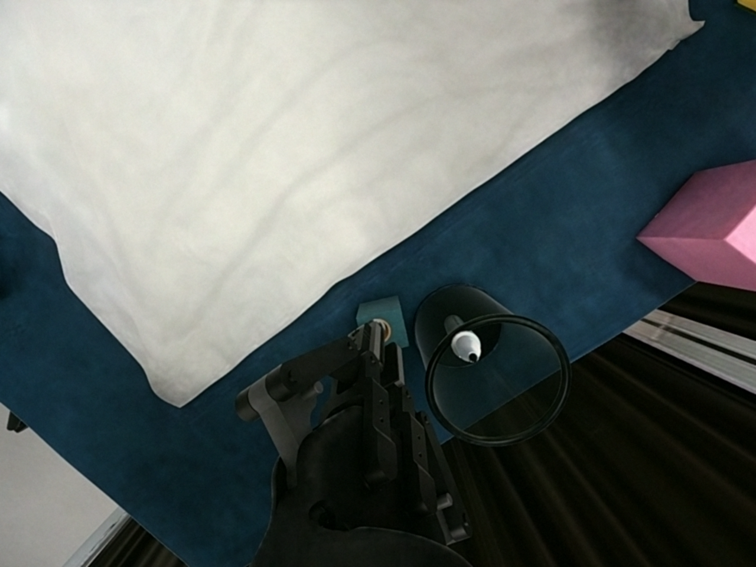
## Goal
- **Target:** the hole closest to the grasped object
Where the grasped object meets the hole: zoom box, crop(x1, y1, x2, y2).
crop(330, 280, 430, 380)
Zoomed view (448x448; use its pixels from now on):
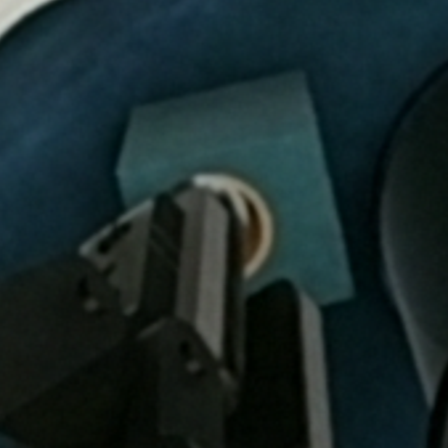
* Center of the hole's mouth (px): [211, 231]
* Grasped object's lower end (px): [202, 214]
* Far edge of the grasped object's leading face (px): [200, 252]
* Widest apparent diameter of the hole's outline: 102 px
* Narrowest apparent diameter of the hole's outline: 96 px
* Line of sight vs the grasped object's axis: 35 degrees
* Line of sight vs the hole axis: 22 degrees
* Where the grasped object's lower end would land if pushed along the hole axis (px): [202, 205]

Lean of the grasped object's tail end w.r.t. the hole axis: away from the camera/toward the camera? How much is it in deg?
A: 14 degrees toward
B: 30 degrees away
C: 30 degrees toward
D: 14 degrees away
D

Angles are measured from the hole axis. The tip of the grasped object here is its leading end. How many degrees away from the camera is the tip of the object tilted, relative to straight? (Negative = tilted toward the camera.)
-14°

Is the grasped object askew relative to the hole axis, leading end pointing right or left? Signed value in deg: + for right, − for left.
0

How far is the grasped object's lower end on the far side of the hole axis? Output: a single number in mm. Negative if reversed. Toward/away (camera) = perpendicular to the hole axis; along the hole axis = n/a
-5.0

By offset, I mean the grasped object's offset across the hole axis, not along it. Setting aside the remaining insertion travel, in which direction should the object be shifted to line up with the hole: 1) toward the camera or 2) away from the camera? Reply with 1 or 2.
2
